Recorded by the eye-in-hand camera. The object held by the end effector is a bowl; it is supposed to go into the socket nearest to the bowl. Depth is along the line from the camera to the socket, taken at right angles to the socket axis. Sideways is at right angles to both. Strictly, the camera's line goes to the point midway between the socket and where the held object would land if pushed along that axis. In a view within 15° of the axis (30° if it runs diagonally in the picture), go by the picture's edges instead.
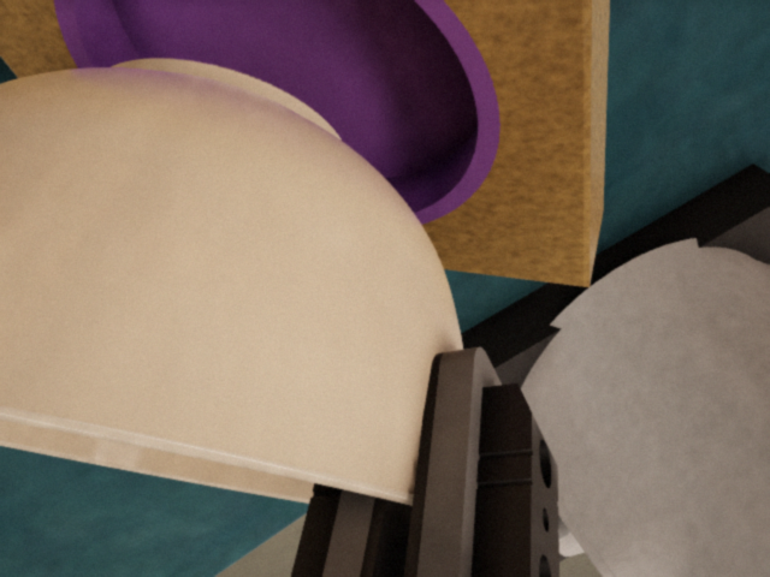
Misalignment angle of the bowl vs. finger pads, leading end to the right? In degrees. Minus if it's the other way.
11

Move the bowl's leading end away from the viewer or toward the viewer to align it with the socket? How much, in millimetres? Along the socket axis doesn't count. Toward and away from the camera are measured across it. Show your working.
Leading end at (222, 134), socket at (275, 97)
Gap along the axis ≈ 8.6 mm
Pushed straight in, it lands at (238, 102)
Its miss has a component of 21.2 px away from the viewer
Scale that way ≈ 3.04 px/mm
Offset = 21.2 / 3.04 = 7.0 mm
Final answer: 7.0 mm toward

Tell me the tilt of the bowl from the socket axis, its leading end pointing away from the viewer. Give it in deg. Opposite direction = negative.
-7

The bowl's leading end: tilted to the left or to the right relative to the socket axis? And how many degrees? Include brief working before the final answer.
Leading end at (222, 134)
50 mm back along its center line: (155, 381)
If it were straight, that would be at (109, 359)
The difference has a component of 51.4 px to the right
At about 6.02 px/mm, that's 51.4 / 6.02 = 8.5 mm
Its rear end leans asin(8.5 / 50) = 10° that way, so its leading end points to the left
Final answer: 10° left

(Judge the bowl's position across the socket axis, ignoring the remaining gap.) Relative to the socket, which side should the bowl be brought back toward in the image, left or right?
Right

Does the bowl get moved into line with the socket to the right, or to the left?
right
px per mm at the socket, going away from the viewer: 3.1
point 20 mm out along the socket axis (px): (237, 176)
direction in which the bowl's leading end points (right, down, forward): [0.17, -0.94, 0.30]
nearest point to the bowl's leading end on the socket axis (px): (259, 130)
